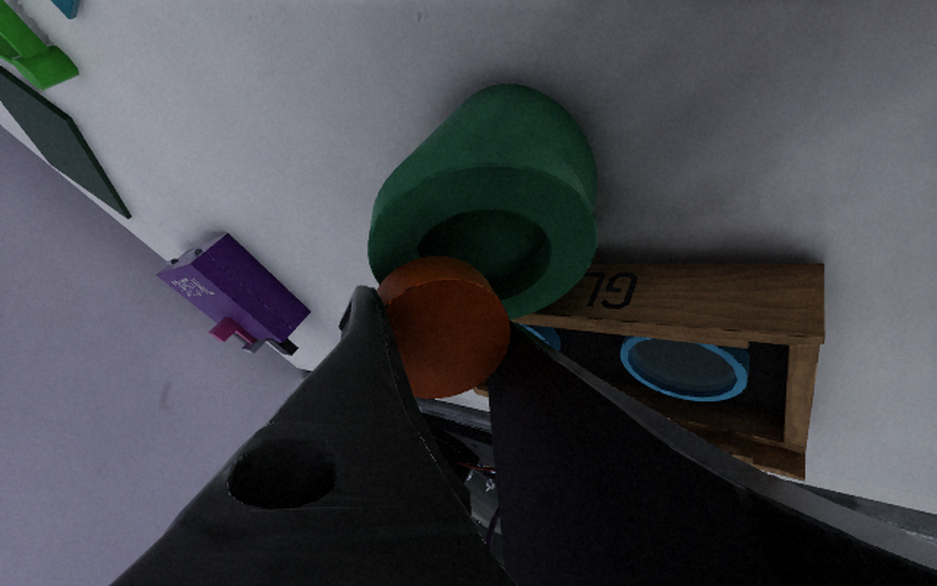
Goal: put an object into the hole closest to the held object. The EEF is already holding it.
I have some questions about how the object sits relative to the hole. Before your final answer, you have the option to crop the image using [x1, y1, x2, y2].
[270, 70, 690, 490]
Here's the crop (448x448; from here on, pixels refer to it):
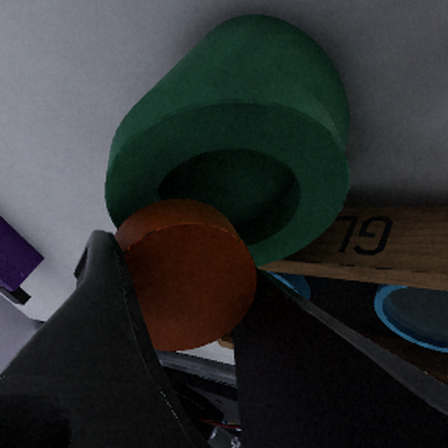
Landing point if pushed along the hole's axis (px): (175, 236)
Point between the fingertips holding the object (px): (192, 239)
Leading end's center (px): (175, 261)
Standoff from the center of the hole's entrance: 8.6 mm
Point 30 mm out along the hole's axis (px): (239, 308)
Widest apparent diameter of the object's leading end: 135 px
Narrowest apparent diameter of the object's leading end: 116 px
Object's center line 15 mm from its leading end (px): (185, 292)
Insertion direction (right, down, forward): [-0.06, -0.79, 0.62]
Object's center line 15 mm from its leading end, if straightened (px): (175, 311)

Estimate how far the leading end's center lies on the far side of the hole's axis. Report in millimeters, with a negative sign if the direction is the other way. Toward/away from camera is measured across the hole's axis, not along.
11.6

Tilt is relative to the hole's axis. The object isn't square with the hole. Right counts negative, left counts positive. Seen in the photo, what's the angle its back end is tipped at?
-11°
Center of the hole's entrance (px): (227, 205)

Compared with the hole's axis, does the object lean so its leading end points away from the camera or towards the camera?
Away
